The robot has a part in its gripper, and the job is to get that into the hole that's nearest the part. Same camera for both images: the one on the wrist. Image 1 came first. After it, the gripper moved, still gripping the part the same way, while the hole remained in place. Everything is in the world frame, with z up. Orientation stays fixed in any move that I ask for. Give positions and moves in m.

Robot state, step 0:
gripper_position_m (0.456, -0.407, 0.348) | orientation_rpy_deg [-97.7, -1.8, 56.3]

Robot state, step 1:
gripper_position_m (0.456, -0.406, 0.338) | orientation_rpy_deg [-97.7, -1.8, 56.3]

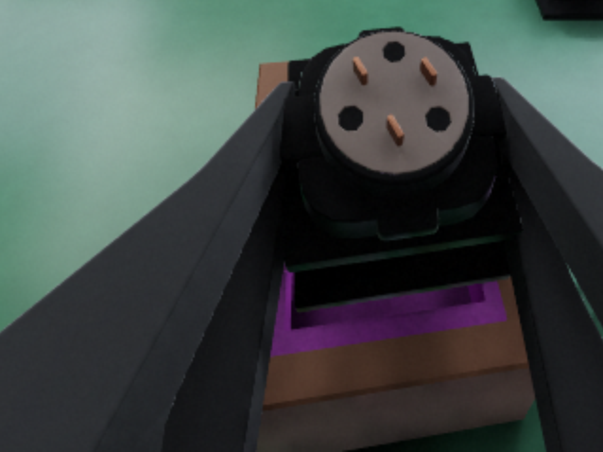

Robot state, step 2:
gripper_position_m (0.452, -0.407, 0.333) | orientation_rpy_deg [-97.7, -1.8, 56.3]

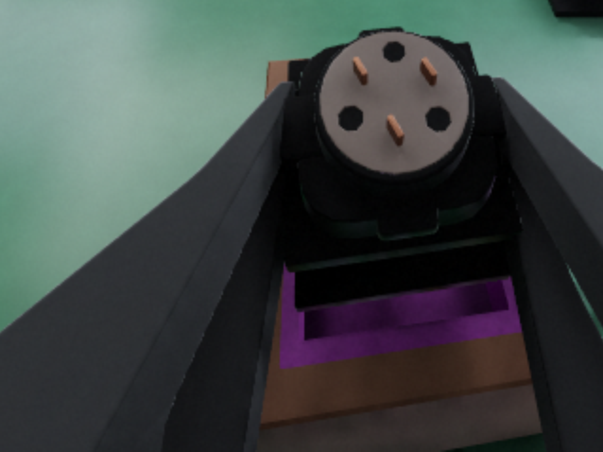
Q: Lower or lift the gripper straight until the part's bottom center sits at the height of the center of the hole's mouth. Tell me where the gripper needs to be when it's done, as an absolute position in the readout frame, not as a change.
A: (0.452, -0.407, 0.316)
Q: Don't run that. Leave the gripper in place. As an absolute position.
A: (0.452, -0.407, 0.333)
